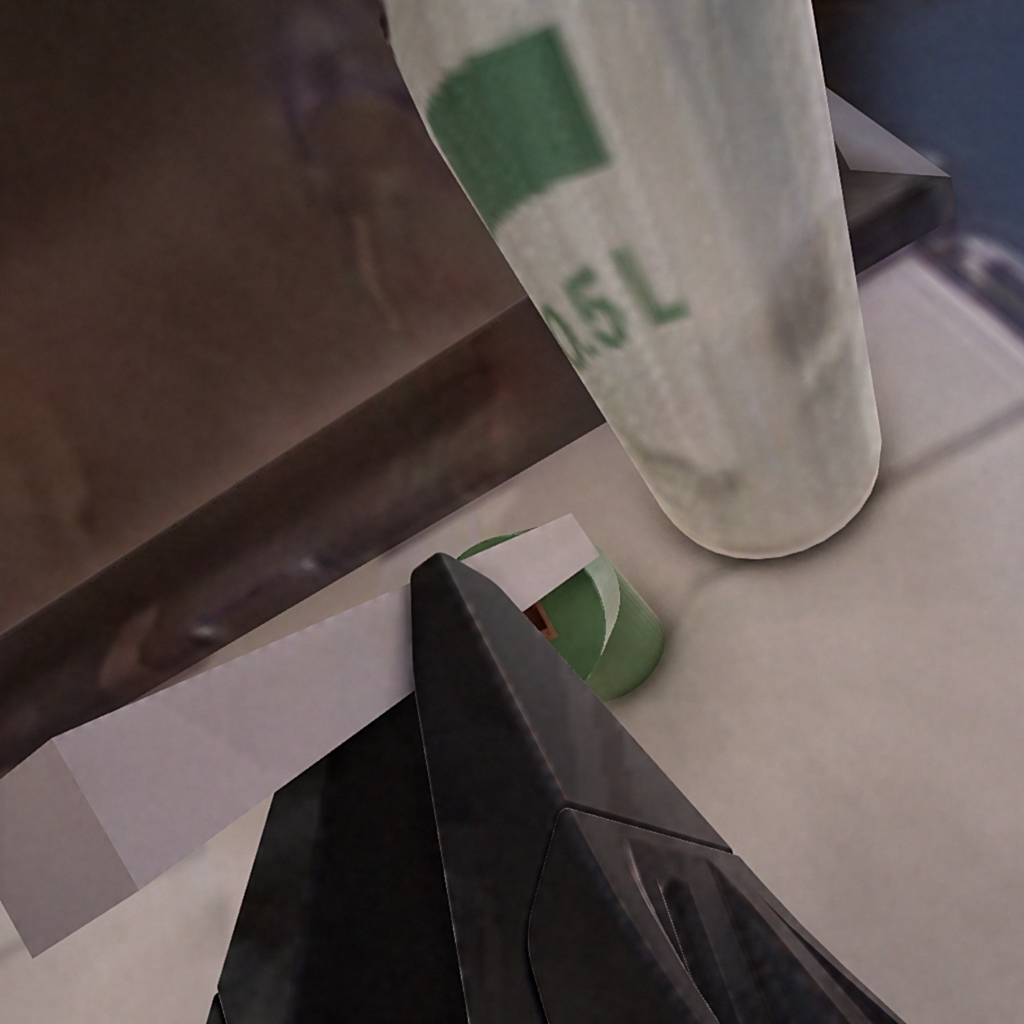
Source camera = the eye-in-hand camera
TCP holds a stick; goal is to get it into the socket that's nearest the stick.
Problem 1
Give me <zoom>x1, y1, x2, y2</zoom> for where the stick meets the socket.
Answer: <zoom>470, 350, 850, 730</zoom>
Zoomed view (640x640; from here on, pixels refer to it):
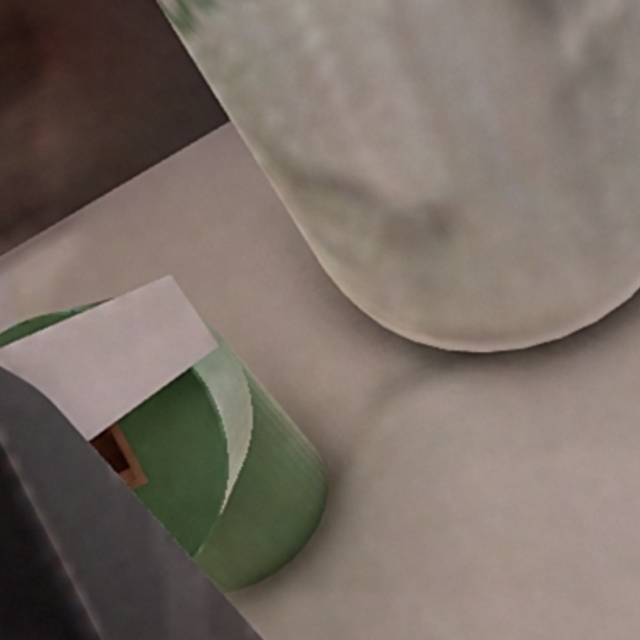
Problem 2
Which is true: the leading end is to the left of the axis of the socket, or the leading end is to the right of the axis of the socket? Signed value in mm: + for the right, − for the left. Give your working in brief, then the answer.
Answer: Leading end at (158, 334), socket at (77, 461)
Gap along the axis ≈ 9.1 mm
Pushed straight in, it lands at (168, 329)
Its miss has a component of 91.5 px to the right
Scale that way ≈ 8.68 px/mm
Offset = 91.5 / 8.68 = 10.5 mm
Answer: 10.5
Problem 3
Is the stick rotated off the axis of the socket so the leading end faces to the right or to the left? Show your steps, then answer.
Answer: Leading end at (158, 334)
30 mm back along its center line: (61, 390)
If it were straight, that would be at (109, 359)
The difference has a component of 48.6 px to the left
At about 11.72 px/mm, that's 48.6 / 11.72 = 4.1 mm
Its tail end leans asin(4.1 / 30) = 8° that way, so its leading end points to the right
Answer: right
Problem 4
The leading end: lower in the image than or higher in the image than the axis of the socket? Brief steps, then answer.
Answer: Leading end at (158, 334), socket at (77, 461)
Gap along the axis ≈ 9.1 mm
Pushed straight in, it lands at (168, 329)
Its miss has a component of 134.0 px toward the top of the picture
Scale that way ≈ 8.77 px/mm
Offset = 134.0 / 8.77 = 15.3 mm
Answer: higher
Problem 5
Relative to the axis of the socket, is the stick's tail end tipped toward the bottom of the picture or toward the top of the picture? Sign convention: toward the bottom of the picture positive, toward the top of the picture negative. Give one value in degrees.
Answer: 5
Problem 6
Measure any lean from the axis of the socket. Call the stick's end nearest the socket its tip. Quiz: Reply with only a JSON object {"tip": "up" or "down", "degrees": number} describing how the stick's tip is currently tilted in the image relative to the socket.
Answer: {"tip": "up", "degrees": 5}
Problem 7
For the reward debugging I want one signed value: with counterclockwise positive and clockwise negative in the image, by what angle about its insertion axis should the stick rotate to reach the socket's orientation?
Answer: -6°
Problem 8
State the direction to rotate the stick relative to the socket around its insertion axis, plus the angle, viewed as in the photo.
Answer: clockwise, 6°
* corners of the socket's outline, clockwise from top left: (19, 444), (96, 403), (136, 478), (58, 518)
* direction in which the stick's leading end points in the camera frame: [0.33, -0.11, 0.94]
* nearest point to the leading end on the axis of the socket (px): (60, 475)
